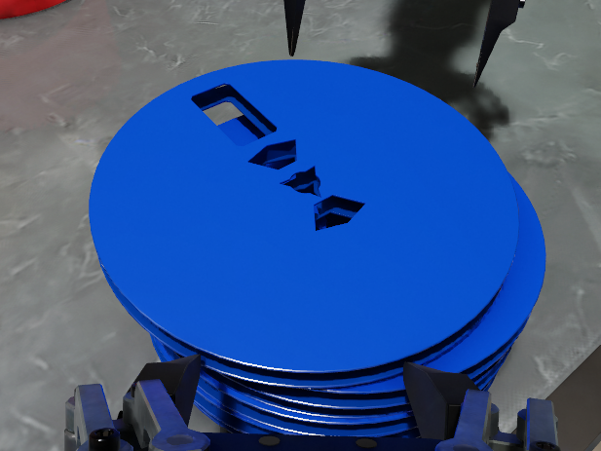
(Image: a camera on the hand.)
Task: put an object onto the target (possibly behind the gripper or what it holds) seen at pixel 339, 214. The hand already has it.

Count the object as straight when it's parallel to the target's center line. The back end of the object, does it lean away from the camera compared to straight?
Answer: No
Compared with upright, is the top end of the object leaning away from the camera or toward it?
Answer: toward
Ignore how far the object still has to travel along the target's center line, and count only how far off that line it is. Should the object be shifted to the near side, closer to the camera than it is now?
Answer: No
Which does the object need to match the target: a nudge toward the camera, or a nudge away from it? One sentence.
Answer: It needs a nudge away from the camera.
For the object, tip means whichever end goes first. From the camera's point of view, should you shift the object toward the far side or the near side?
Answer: The far side
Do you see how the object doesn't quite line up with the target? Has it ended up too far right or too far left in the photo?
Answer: It's ended up too far left.
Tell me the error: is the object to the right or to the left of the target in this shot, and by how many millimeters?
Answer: To the left, 16.3 millimeters
